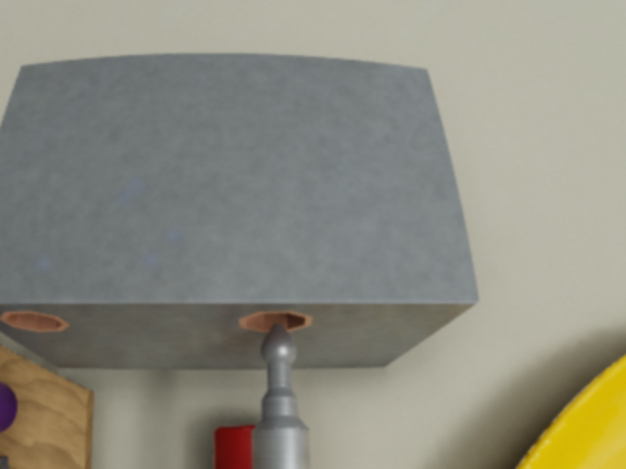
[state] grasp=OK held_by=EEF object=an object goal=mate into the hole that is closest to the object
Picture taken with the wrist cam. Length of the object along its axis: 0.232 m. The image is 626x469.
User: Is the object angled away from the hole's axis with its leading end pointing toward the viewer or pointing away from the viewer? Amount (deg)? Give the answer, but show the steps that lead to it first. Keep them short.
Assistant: If it were straight, the object would be seen about 74° from end-on
It's seen about 71° from end-on
Its rear end leans 74 - 71 = 3° toward the viewer, so its leading end points away from the viewer
=> away, 3°
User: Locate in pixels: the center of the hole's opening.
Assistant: (275, 322)
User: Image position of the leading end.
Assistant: (277, 325)
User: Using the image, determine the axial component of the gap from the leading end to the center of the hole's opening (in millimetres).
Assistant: 0.6 mm
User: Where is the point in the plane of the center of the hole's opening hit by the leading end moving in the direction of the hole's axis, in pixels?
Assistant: (277, 321)
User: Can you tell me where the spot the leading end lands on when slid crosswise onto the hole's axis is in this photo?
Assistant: (275, 325)
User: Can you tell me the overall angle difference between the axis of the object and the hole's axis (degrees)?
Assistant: 3°
